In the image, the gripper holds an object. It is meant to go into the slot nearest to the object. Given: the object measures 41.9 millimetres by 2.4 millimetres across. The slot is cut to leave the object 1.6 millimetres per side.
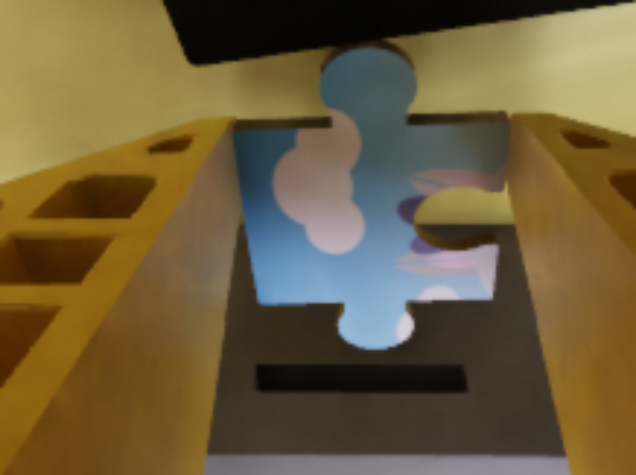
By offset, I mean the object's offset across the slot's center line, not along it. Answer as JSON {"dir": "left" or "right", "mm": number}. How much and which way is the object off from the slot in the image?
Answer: {"dir": "right", "mm": 3.1}

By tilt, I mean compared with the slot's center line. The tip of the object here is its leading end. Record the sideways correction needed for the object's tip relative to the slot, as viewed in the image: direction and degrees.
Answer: Left, 2°

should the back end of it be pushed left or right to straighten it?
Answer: right

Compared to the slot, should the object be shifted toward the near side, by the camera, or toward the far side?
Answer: Toward the far side, 3.7 mm.

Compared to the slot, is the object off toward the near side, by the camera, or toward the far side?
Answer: Toward the near side, 3.7 mm.

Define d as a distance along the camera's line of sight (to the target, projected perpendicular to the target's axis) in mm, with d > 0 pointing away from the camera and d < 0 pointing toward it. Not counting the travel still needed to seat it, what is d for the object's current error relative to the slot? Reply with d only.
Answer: -3.7
